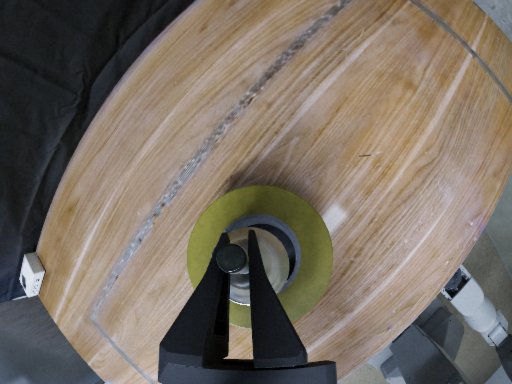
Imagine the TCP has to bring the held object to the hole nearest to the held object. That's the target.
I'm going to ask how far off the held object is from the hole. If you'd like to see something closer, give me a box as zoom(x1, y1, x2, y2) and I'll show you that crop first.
zoom(160, 170, 350, 360)
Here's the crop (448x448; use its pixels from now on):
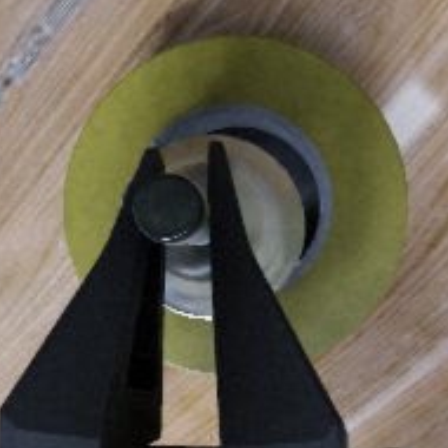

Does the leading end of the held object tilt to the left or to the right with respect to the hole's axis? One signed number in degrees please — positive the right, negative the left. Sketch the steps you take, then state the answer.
Leading end at (210, 226)
50 mm back along its center line: (199, 222)
If it were straight, that would be at (185, 221)
The difference has a component of 14.2 px to the right
At about 3.01 px/mm, that's 14.2 / 3.01 = 4.7 mm
Its back end leans asin(4.7 / 50) = 5° that way, so its leading end points to the left
Answer: -5

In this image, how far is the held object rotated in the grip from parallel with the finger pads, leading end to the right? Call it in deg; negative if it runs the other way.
1

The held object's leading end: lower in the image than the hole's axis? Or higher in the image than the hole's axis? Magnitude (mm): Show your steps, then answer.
Leading end at (210, 226), hole at (228, 202)
Gap along the axis ≈ 13.6 mm
Pushed straight in, it lands at (215, 227)
Its miss has a component of 24.7 px toward the bottom of the picture
Scale that way ≈ 2.24 px/mm
Offset = 24.7 / 2.24 = 11.0 mm
Answer: 11.0 mm lower

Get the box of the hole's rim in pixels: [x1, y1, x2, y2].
[139, 112, 322, 294]

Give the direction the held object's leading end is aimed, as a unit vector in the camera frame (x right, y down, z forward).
[0.04, 0.34, 0.94]

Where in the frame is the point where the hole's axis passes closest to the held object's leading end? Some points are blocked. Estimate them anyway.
(224, 200)
